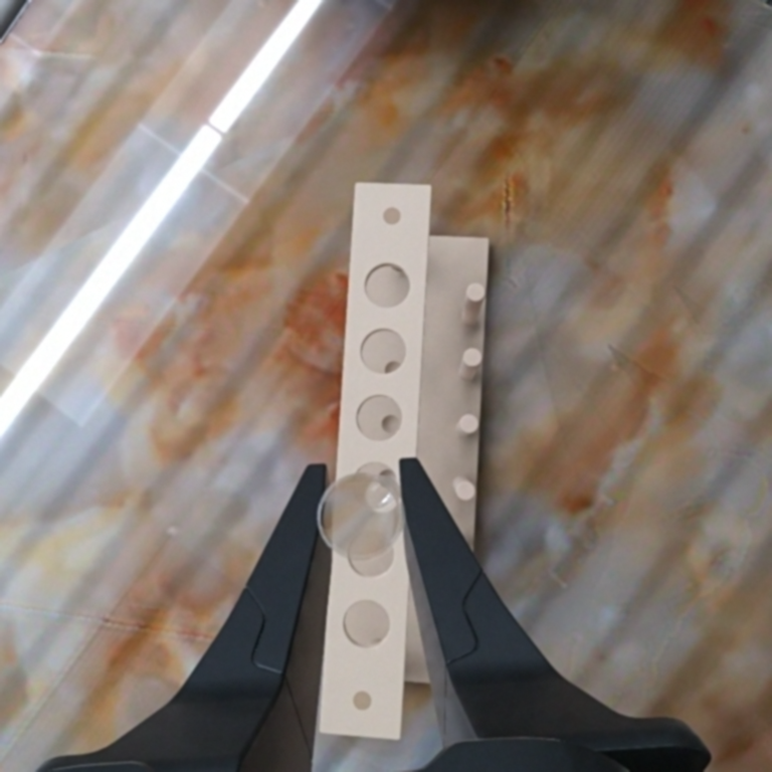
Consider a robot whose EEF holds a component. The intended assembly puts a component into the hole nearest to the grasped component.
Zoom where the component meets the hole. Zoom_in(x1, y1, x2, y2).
zoom_in(320, 440, 440, 560)
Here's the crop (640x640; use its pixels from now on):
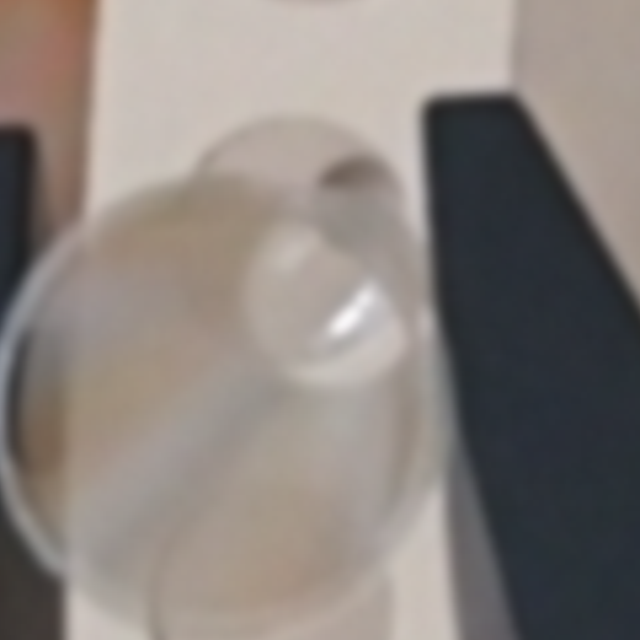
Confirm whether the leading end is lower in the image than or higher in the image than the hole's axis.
Lower
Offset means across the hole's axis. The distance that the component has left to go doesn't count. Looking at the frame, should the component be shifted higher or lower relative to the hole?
Higher
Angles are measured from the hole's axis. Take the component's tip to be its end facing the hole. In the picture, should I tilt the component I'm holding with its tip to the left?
No
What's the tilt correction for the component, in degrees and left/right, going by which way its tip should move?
3° right
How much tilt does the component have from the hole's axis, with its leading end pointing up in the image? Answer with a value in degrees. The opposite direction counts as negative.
-2
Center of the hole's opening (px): [295, 243]
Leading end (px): [334, 292]
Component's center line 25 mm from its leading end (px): [326, 300]
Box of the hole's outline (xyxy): [173, 119, 417, 368]
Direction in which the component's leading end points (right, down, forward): [0.02, 0.12, 0.99]
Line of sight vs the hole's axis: 6°
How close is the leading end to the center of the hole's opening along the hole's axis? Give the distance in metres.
Can't tell exactly when looking along the axis: roughly 0.0000 to 0.0120 m. A look from the side would settle it.
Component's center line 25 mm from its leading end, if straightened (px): [308, 313]
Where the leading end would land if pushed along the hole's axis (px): [336, 290]
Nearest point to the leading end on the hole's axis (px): [292, 245]
